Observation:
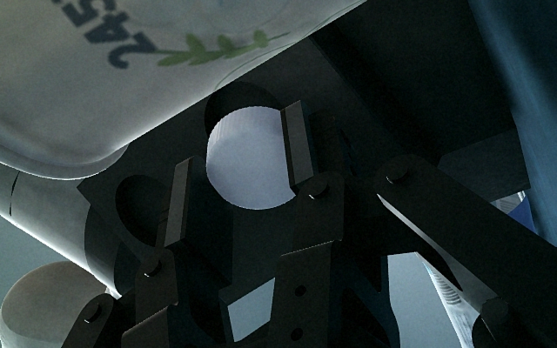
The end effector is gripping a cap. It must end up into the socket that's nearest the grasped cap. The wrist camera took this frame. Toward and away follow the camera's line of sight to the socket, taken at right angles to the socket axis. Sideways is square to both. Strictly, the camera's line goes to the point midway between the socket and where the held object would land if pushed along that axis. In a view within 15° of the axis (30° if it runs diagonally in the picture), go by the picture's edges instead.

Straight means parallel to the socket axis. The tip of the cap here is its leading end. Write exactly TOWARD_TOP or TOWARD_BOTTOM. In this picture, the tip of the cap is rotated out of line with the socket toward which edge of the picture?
TOWARD_TOP

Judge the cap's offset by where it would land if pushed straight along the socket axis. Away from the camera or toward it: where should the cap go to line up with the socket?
Away from it

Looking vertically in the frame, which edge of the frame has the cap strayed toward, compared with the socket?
The bottom edge

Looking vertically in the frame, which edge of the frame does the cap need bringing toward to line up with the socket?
The top edge

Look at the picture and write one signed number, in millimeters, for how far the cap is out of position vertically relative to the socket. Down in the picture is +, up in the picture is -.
+7.9 mm

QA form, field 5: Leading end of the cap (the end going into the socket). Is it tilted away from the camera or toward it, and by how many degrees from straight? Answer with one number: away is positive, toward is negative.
11°

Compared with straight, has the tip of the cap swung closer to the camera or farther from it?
farther
